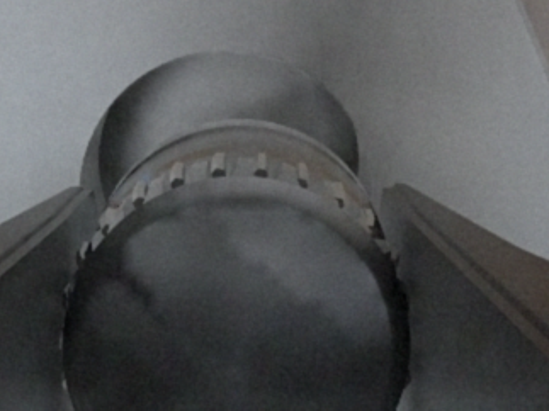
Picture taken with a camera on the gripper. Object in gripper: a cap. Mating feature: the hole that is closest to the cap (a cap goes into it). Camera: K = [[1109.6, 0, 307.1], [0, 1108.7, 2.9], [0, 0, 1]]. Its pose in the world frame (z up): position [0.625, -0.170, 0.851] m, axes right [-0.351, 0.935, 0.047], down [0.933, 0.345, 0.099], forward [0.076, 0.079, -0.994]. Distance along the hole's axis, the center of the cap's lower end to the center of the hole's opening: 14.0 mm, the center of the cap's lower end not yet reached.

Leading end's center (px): (240, 256)
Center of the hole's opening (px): (226, 194)
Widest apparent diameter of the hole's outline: 292 px
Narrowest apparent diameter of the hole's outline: 282 px
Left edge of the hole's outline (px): (79, 185)
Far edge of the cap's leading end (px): (230, 393)
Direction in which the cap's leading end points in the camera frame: [-0.05, -0.08, 1.00]
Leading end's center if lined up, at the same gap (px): (223, 226)
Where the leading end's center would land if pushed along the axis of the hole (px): (241, 221)

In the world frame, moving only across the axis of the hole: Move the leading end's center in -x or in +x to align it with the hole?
-x

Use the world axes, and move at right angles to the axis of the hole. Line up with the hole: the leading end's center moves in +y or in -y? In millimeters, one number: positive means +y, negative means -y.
-3

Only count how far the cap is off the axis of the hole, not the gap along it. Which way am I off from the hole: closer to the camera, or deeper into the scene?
Deeper into the scene.

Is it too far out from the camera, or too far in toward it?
Too far out from the camera, 4 mm.

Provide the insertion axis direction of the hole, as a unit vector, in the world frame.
[0.00, 0.00, -1.00]

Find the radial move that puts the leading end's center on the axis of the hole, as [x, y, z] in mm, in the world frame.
[-2.8, -3.2, 0.0]

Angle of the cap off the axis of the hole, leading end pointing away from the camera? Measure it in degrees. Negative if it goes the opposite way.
+1.4

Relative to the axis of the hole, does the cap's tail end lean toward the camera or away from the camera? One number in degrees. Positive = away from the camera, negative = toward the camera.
-1.4
